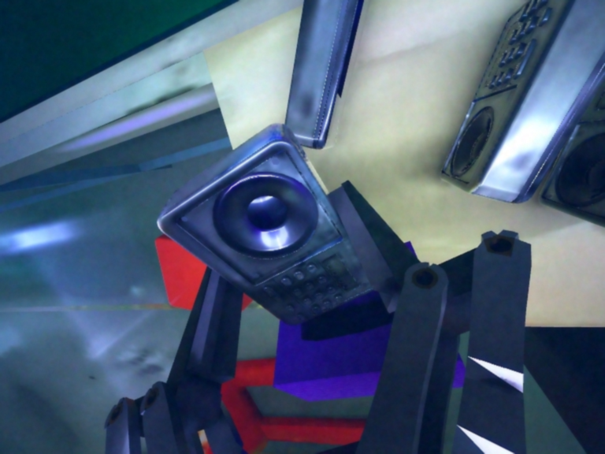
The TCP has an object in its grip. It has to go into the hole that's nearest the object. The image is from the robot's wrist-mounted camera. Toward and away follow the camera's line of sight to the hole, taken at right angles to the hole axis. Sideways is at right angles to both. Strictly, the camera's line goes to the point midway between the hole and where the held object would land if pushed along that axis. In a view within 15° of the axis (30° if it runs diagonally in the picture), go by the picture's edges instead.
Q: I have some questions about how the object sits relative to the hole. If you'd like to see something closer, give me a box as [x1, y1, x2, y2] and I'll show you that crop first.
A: [170, 90, 460, 380]
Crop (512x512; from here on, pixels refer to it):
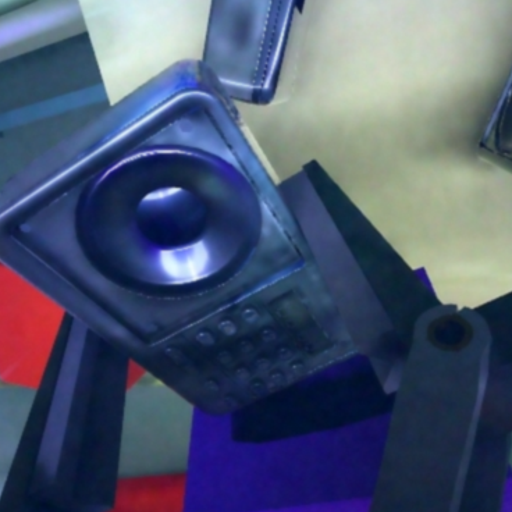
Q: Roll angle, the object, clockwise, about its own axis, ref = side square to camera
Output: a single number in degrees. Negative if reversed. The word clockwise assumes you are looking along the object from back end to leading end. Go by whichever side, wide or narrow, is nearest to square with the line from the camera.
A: 22.4
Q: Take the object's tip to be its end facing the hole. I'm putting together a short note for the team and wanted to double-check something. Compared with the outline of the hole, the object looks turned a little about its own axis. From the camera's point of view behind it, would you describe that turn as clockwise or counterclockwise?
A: Counterclockwise
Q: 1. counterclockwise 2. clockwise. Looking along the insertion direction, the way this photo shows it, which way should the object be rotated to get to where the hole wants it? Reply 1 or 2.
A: 2
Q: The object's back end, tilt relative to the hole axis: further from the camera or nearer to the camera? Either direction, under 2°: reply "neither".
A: neither
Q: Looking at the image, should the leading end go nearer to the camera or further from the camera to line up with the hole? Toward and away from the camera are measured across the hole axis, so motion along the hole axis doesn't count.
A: Nearer
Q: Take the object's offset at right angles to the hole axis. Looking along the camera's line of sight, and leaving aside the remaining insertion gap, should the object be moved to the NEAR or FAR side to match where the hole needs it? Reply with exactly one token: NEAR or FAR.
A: NEAR
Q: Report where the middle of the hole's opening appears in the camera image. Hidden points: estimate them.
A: (308, 389)
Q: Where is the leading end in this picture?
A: (281, 358)
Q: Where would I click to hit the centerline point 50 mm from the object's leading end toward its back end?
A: (214, 284)
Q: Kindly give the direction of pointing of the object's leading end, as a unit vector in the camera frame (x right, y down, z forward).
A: [0.51, 0.65, 0.56]
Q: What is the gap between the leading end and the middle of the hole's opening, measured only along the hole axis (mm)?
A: 14.9 mm
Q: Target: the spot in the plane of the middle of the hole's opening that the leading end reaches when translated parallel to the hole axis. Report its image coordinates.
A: (297, 375)
